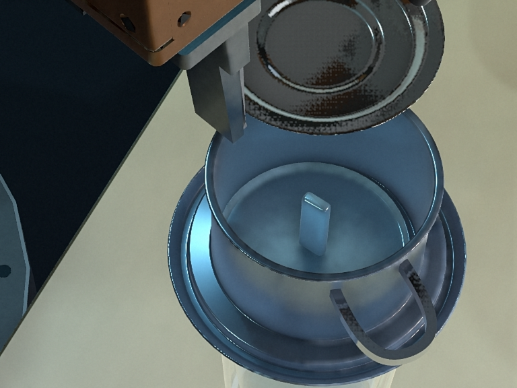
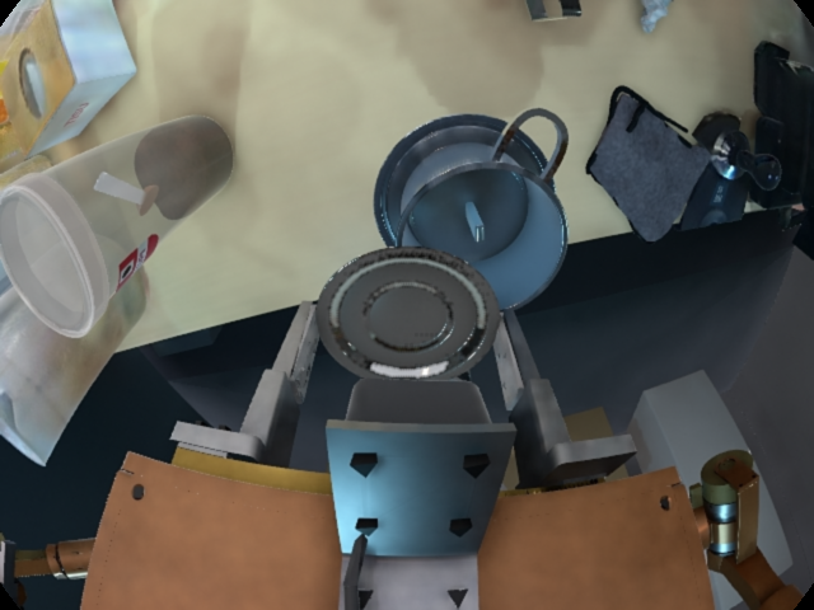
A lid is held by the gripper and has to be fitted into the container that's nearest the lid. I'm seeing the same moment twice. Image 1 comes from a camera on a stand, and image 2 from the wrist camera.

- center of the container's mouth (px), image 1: (324, 174)
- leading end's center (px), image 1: (319, 44)
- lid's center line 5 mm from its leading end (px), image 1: (320, 34)
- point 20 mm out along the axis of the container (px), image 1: (327, 137)
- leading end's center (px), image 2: (407, 317)
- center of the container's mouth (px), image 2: (485, 249)
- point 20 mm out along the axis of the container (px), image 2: (495, 277)
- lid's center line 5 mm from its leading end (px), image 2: (407, 325)
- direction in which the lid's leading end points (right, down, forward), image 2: [0.01, -0.61, 0.79]
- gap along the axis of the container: 7.2 mm
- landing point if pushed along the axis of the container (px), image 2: (407, 306)
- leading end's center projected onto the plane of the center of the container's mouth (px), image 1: (318, 58)
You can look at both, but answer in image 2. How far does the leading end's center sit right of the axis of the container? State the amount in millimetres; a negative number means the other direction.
-34.8
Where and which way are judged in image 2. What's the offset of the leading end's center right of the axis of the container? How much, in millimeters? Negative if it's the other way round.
-34.8
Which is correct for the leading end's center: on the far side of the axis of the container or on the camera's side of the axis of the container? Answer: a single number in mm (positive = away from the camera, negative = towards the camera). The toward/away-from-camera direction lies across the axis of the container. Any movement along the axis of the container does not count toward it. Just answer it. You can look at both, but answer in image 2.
+22.1
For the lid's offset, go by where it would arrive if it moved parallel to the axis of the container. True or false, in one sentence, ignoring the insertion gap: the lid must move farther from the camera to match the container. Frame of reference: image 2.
False, it must not move farther from the camera.
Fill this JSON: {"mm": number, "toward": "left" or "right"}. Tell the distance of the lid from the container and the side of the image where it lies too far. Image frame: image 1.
{"mm": 4.7, "toward": "left"}
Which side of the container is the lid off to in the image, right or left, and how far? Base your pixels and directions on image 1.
Left, 4.7 mm
